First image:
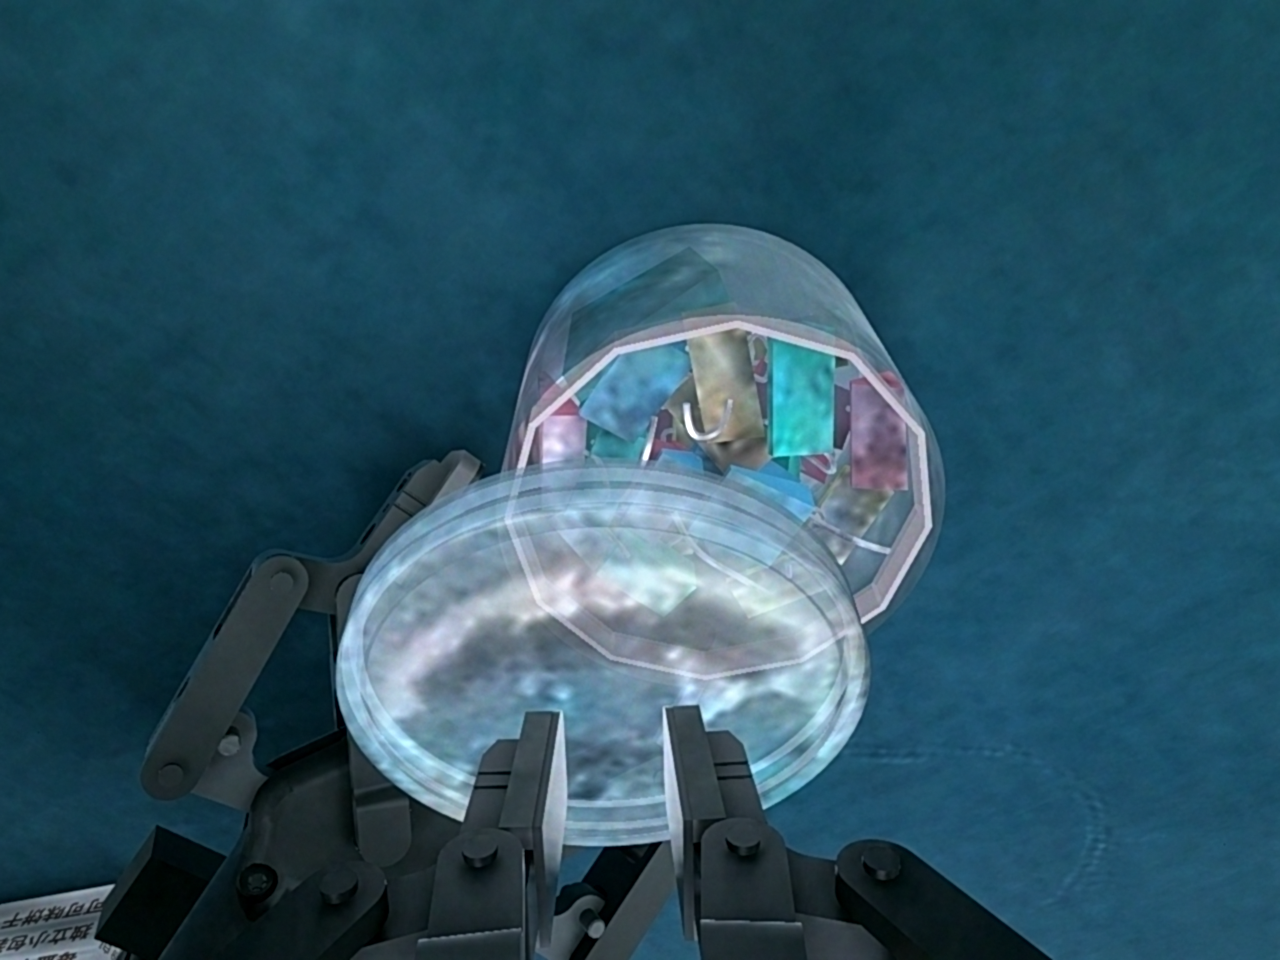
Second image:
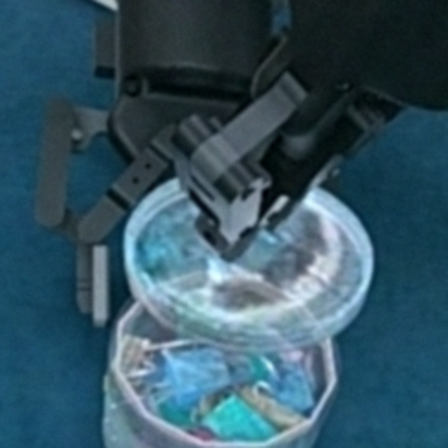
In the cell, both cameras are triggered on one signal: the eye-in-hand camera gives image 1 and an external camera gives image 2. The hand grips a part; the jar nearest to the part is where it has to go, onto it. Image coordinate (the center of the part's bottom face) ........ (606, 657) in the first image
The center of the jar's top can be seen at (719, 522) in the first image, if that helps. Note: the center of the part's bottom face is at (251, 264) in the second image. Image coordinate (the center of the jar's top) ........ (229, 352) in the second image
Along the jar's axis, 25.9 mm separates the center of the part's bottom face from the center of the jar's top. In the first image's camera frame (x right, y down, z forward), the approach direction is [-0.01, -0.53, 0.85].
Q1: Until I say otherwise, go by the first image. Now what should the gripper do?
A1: Swing the part's rear end 7 degrees nearer to the camera, pivoting on its leading end. Shift the part 25.4 mm to the right and 13.7 mm nearer to the camera. Then slide it straight on.

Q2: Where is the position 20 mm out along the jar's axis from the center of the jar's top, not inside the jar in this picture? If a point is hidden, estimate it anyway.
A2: (728, 579)

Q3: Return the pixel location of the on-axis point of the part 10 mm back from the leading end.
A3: (606, 697)

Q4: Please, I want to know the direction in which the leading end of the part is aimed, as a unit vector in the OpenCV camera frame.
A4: [-0.03, -0.62, 0.78]

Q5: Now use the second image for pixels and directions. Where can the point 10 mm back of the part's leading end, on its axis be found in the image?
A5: (252, 247)

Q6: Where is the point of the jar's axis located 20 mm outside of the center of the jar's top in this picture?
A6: (237, 324)

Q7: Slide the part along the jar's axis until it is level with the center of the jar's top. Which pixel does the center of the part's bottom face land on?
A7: (241, 302)

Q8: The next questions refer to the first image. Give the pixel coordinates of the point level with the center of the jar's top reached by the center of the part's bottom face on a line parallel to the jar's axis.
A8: (608, 578)
